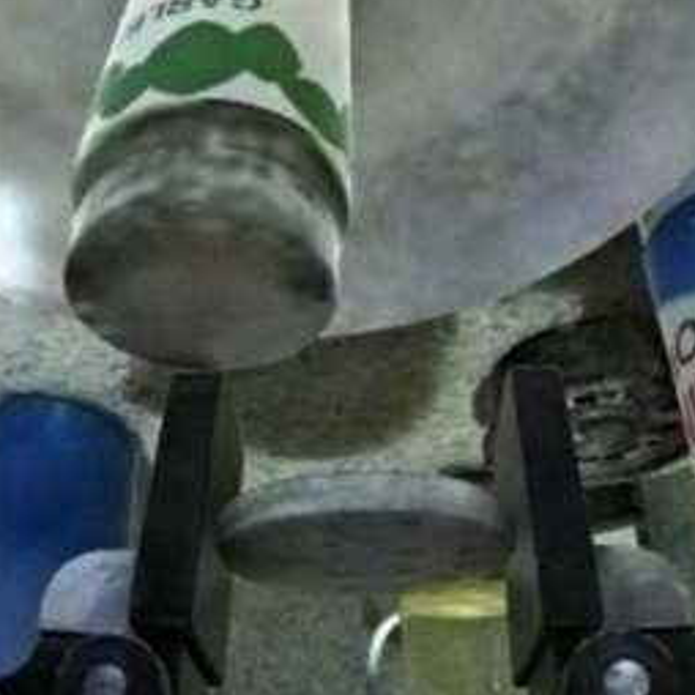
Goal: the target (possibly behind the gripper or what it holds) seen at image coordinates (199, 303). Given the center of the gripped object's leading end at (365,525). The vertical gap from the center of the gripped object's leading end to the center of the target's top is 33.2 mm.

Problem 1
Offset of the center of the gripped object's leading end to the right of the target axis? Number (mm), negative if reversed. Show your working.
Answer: Leading end at (365,525), target at (199,303)
Gap along the axis ≈ 33.2 mm
Pushed straight on, it lands at (359,314)
Its miss has a component of 161.7 px to the right
Scale that way ≈ 6.77 px/mm
Offset = 161.7 / 6.77 = 23.9 mm
So: 23.9
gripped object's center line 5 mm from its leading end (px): (366,562)
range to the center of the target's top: 11.3 cm
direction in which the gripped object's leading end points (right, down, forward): [-0.01, -0.91, 0.41]
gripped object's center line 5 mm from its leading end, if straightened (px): (366,562)
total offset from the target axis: 23.9 mm
